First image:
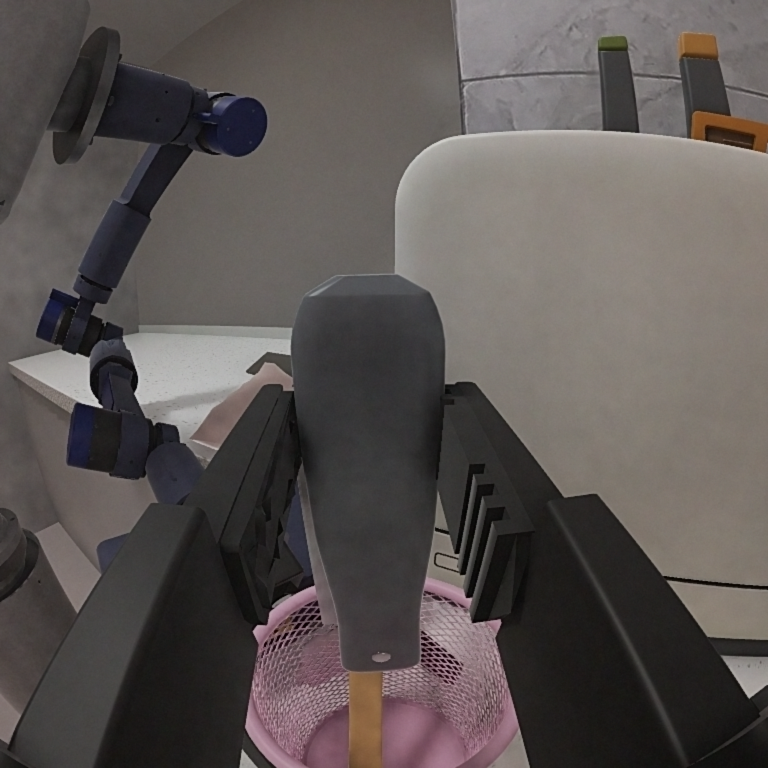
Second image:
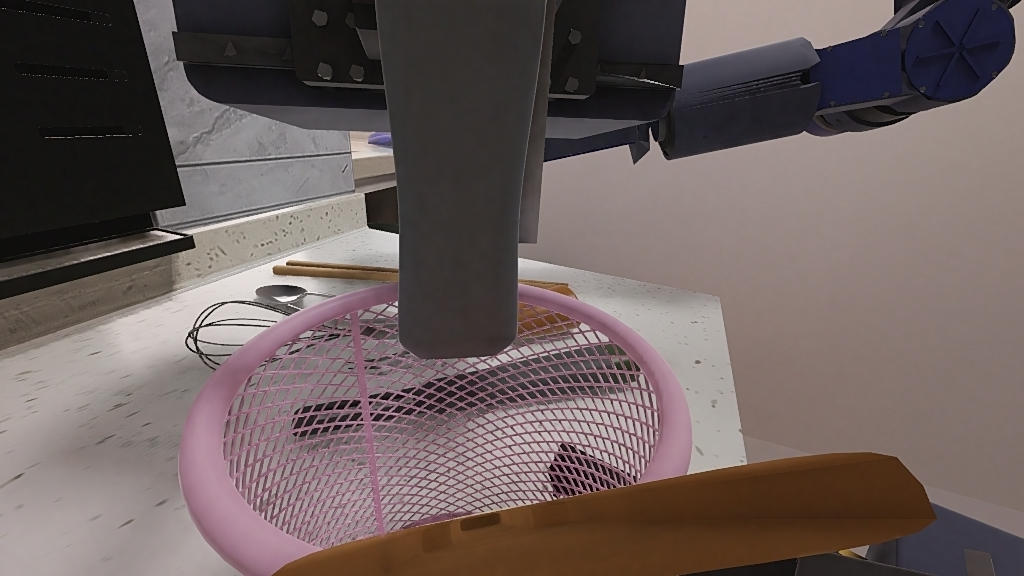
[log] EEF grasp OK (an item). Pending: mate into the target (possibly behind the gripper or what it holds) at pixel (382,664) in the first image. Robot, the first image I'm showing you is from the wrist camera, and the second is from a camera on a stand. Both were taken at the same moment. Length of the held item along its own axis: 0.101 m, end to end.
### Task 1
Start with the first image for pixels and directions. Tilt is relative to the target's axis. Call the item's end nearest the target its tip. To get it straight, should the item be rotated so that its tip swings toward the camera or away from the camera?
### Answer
Toward the camera
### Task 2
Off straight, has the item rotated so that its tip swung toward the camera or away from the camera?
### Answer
Away from the camera
